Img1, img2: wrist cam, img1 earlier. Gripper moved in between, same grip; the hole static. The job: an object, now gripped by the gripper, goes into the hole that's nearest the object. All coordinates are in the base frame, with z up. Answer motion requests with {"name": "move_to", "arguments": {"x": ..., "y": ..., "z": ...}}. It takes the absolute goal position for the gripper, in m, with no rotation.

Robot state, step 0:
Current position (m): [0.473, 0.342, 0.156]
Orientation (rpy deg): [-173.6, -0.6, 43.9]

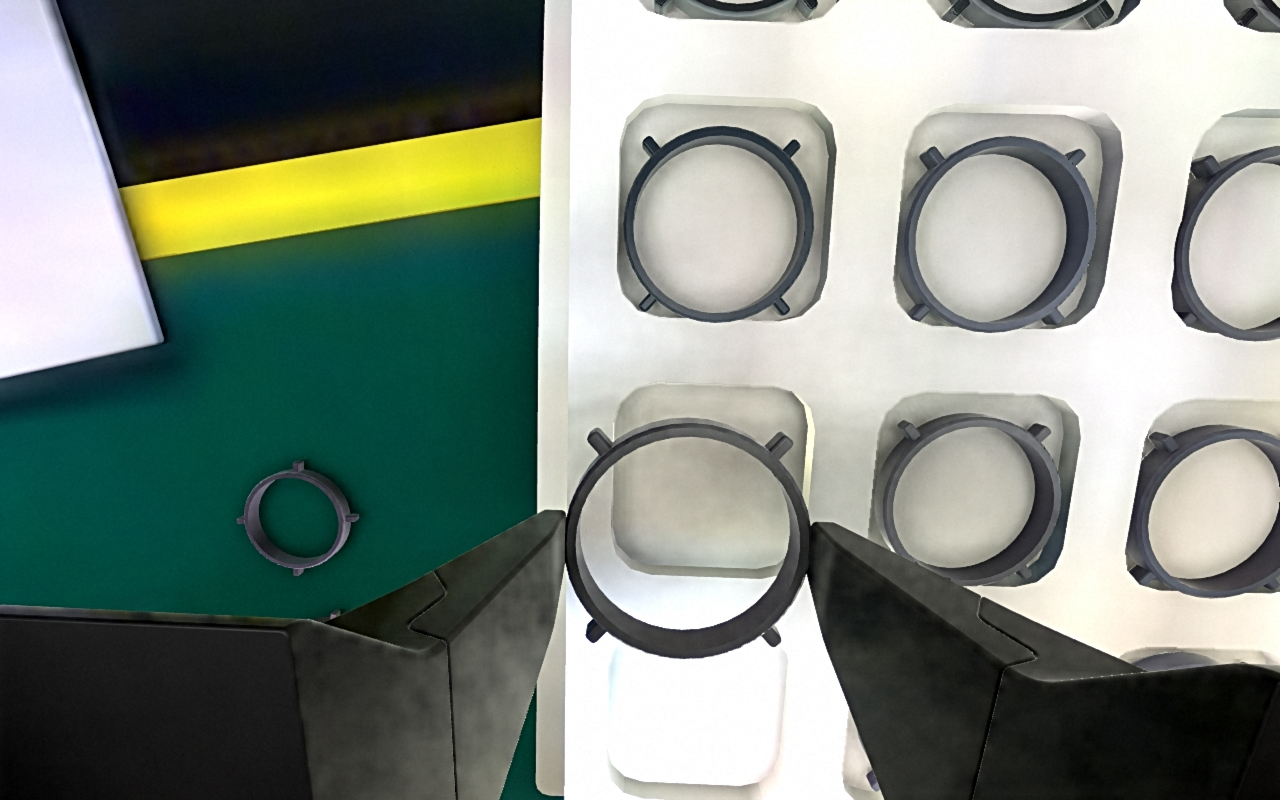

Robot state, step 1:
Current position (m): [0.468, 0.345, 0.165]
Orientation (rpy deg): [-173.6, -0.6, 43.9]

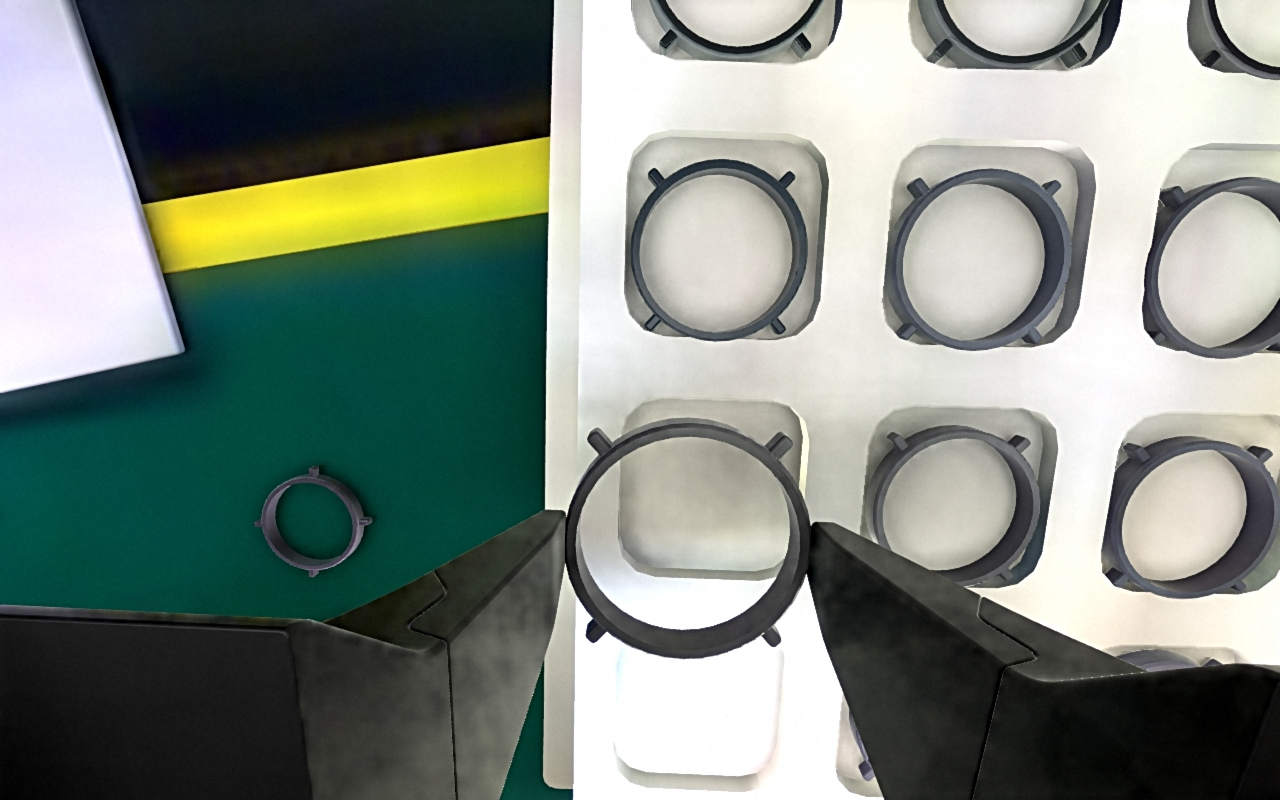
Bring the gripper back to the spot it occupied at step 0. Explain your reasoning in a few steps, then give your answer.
Now at [0.468, 0.345, 0.165]
Move by [0.005, -0.003, -0.009]
x: 0.468 + 0.005 = 0.473
y: 0.345 - 0.003 = 0.342
z: 0.165 - 0.009 = 0.156
Answer: {"name": "move_to", "arguments": {"x": 0.473, "y": 0.342, "z": 0.156}}
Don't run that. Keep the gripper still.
{"name": "move_to", "arguments": {"x": 0.468, "y": 0.345, "z": 0.165}}
